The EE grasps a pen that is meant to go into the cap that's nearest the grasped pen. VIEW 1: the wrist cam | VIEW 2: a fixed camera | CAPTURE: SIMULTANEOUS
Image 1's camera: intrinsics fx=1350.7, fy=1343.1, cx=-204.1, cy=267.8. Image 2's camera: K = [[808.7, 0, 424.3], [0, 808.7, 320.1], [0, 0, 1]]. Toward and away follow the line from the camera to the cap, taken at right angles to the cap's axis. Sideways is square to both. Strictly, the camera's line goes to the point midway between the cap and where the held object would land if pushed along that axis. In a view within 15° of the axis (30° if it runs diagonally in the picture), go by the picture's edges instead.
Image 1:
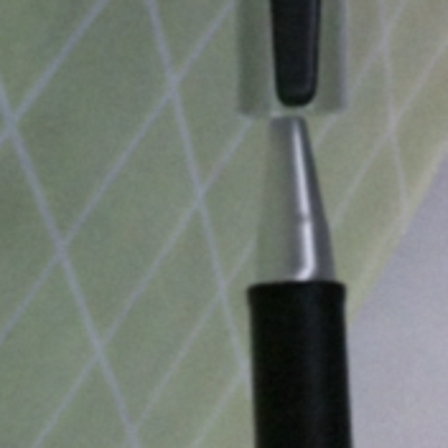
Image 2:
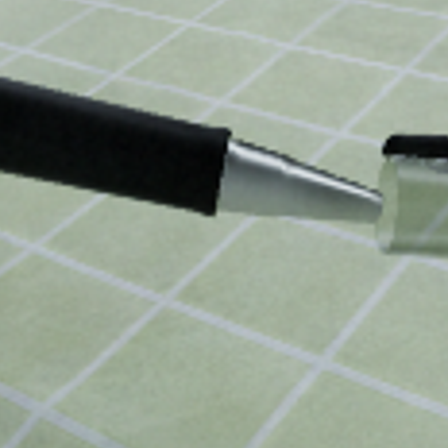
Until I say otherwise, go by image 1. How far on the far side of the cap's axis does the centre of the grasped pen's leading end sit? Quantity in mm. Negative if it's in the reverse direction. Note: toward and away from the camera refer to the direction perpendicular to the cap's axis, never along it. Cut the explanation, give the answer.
0.2
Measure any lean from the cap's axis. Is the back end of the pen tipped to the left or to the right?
right
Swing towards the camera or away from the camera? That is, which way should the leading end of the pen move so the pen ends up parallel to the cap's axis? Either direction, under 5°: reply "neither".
towards
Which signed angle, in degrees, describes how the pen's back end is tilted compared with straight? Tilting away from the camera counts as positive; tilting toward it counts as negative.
-8.6°
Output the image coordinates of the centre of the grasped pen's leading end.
(287, 119)
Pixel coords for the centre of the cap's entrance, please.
(291, 113)
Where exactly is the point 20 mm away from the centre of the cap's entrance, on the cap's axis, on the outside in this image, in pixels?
(293, 331)
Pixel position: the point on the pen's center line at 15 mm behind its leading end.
(294, 281)
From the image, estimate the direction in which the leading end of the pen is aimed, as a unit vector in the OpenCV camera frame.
[0.00, -0.99, 0.12]
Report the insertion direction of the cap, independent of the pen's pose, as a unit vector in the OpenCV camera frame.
[-0.02, -1.00, -0.03]
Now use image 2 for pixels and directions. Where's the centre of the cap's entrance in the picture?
(385, 205)
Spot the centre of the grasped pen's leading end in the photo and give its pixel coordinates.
(380, 208)
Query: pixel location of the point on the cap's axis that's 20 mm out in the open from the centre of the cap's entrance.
(174, 190)
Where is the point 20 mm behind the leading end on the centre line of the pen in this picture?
(173, 162)
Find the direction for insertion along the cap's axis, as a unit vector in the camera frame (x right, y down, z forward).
[0.96, 0.03, 0.28]
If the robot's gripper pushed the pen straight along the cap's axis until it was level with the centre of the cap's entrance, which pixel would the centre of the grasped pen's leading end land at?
(385, 209)
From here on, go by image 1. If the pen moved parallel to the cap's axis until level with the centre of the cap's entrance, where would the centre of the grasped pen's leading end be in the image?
(287, 114)
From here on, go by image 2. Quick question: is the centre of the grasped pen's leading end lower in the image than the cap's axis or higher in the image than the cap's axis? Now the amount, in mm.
0.3 mm lower
